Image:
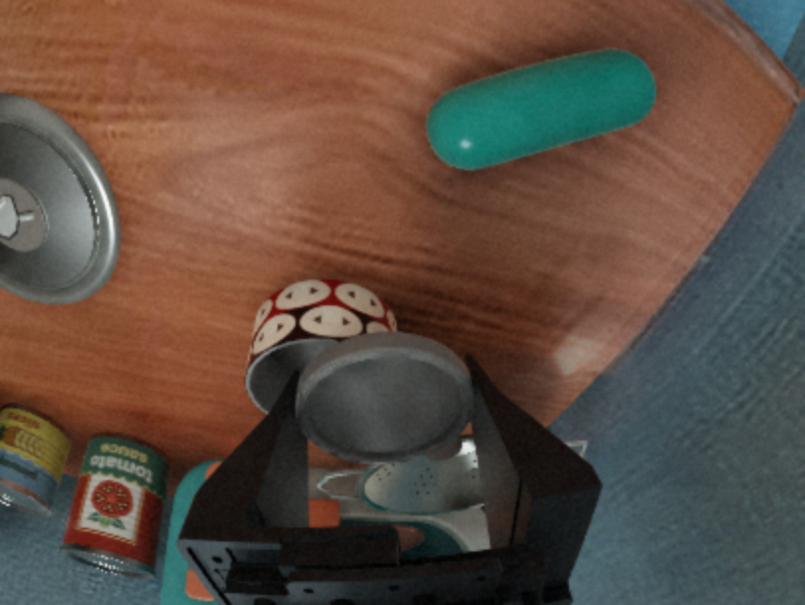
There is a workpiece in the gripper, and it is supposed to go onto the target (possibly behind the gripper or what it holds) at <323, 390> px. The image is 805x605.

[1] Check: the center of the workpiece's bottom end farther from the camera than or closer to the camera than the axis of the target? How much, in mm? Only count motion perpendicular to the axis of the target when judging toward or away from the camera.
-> 3 mm closer
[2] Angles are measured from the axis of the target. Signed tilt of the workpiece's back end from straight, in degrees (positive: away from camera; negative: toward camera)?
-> -7.5°
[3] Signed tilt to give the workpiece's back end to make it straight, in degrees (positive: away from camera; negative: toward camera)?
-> +7.5°
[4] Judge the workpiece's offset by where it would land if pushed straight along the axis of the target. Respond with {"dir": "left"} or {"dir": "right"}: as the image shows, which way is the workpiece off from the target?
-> {"dir": "right"}
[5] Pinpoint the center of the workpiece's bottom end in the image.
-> [384, 397]
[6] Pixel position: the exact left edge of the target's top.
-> [245, 391]
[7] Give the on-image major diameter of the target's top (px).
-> 159
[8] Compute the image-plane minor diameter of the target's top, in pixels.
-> 93
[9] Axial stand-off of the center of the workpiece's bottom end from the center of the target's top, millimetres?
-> 6 mm
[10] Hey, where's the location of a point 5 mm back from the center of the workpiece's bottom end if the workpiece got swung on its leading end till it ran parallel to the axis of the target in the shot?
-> [385, 408]
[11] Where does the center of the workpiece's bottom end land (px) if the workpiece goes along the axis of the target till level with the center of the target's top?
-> [383, 385]
